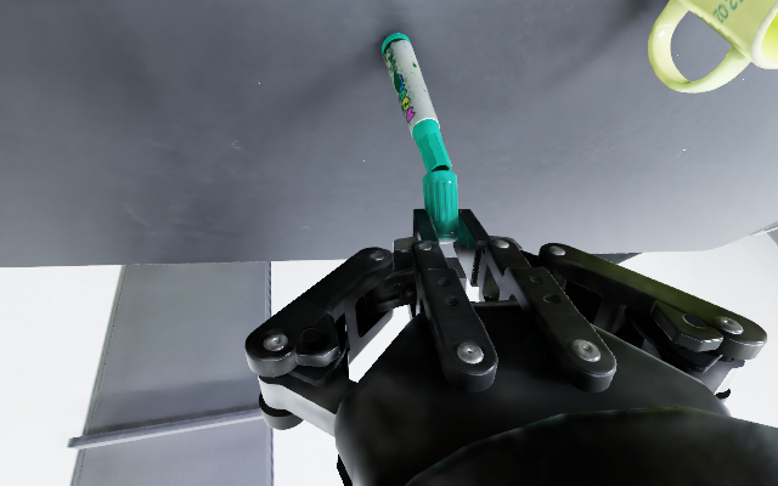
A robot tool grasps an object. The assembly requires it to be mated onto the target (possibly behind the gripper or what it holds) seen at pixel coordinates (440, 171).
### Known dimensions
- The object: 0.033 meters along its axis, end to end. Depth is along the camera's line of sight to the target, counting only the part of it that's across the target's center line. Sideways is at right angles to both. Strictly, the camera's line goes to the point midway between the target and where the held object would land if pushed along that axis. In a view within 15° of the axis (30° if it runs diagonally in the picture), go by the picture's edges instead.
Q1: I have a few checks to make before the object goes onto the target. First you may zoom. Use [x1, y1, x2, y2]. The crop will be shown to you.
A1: [380, 120, 530, 270]
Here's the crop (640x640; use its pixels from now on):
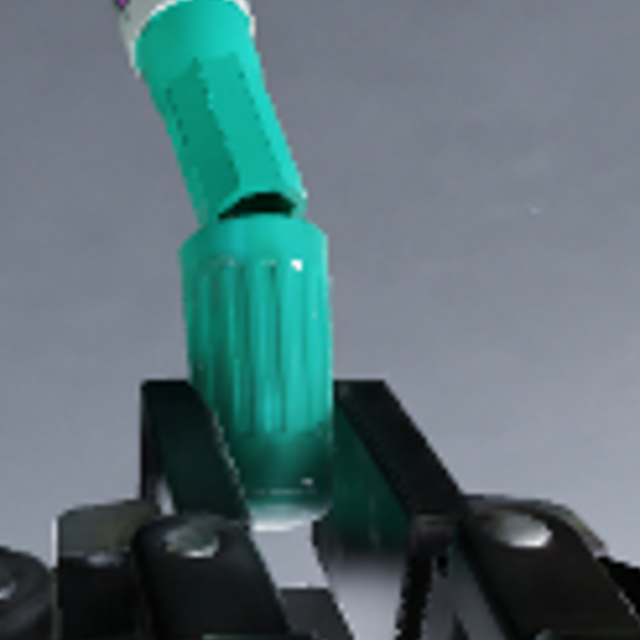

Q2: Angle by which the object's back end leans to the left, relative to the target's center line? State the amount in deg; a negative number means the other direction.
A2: 14

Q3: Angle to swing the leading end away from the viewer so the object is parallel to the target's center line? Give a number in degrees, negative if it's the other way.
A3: 12

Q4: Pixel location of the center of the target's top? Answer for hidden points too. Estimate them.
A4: (255, 220)

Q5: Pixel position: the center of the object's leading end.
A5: (251, 246)

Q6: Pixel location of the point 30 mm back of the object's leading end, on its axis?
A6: (267, 492)

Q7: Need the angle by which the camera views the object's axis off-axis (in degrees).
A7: 65°

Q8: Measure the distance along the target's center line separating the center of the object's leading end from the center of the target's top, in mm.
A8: 5 mm

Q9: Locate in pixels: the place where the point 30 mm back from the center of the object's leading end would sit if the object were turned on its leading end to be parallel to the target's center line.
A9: (325, 457)

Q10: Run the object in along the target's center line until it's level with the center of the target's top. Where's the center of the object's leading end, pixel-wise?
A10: (239, 214)

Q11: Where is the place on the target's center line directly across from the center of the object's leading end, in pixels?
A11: (267, 252)
